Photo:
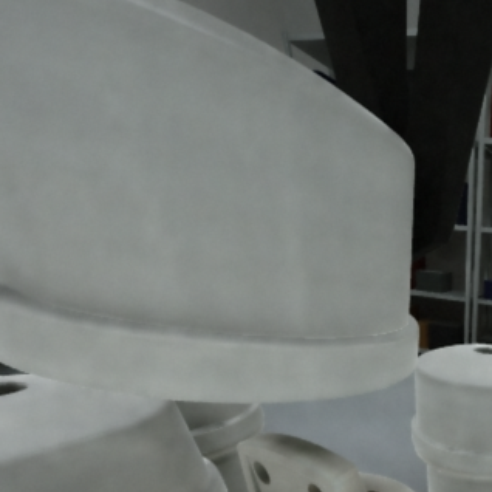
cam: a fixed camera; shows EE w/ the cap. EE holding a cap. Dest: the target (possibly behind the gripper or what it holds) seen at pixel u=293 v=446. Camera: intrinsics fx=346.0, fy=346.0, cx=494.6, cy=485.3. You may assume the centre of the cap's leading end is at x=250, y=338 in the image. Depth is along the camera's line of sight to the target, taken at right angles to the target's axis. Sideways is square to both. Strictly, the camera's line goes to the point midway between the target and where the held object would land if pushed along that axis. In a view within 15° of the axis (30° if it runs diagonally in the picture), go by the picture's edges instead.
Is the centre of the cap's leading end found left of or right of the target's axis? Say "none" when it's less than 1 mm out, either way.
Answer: left
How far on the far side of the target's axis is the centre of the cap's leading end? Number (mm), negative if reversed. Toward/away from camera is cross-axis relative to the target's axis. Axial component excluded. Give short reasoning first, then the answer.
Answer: Leading end at x=250, y=338, target at x=293, y=446
Gap along the axis ≈ 16.5 mm
Pushed straight on, it lands at x=279, y=434
Its miss has a component of 13.7 px farther from the camera
Scale that way ≈ 2.47 px/mm
Offset = 13.7 / 2.47 = 5.5 mm
=> 5.5
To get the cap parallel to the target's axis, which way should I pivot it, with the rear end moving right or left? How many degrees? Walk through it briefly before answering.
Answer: Leading end at x=250, y=338
30 mm back along its center line: x=200, y=48
If it were straight, that would be at x=161, y=39
The difference has a component of 41.0 px right
At about 12.34 px/mm, that's 41.0 / 12.34 = 3.3 mm
Its rear end leans asin(3.3 / 30) = 6° that way, so its leading end points left
=> left, 6°
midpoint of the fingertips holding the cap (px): x=241, y=210
